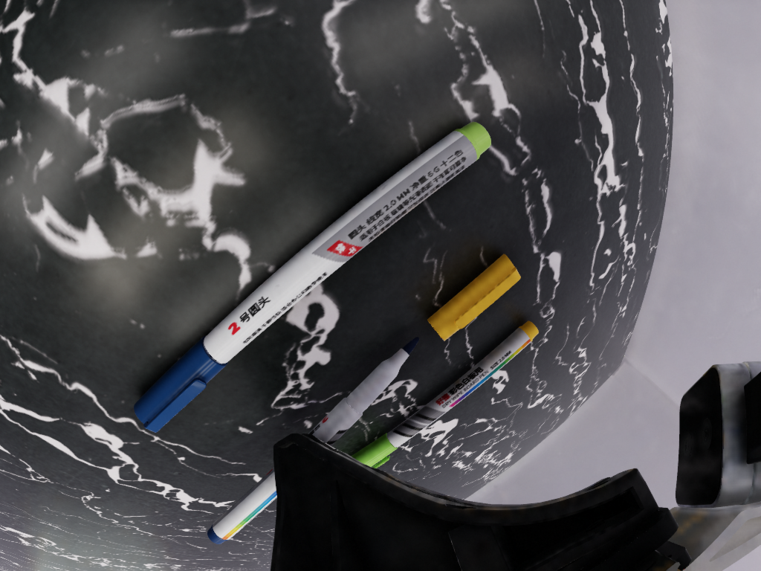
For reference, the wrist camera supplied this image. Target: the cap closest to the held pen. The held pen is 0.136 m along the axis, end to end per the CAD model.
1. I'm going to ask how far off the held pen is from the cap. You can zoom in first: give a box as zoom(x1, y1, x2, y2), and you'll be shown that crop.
zoom(350, 280, 470, 400)
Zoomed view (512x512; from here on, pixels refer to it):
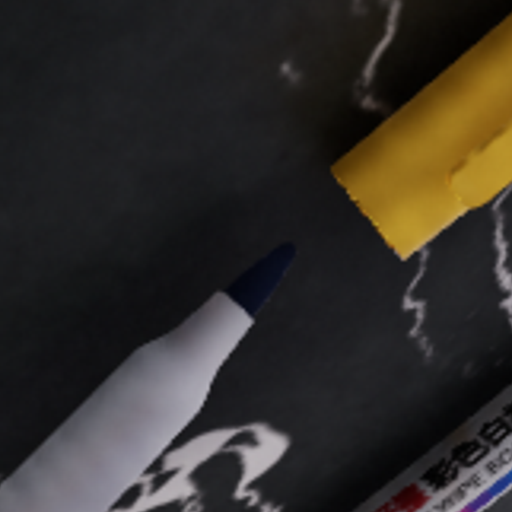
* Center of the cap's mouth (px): [365, 214]
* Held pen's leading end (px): [293, 244]
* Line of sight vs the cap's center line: 89°
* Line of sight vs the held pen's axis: 86°
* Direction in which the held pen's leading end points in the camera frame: [0.68, -0.72, 0.11]
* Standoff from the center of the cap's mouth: 6.8 mm
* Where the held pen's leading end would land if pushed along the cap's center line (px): [352, 197]
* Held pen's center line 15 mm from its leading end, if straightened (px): [164, 345]
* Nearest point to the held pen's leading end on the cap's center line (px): [307, 261]

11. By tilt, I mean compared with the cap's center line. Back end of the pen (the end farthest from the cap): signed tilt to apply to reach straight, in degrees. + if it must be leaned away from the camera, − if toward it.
6°

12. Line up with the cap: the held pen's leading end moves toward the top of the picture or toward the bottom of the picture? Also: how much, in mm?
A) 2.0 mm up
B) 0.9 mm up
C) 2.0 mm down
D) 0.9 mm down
C

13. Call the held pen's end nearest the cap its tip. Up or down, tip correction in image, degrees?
Down 9°

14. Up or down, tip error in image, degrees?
Up 9°
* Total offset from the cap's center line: 2.2 mm
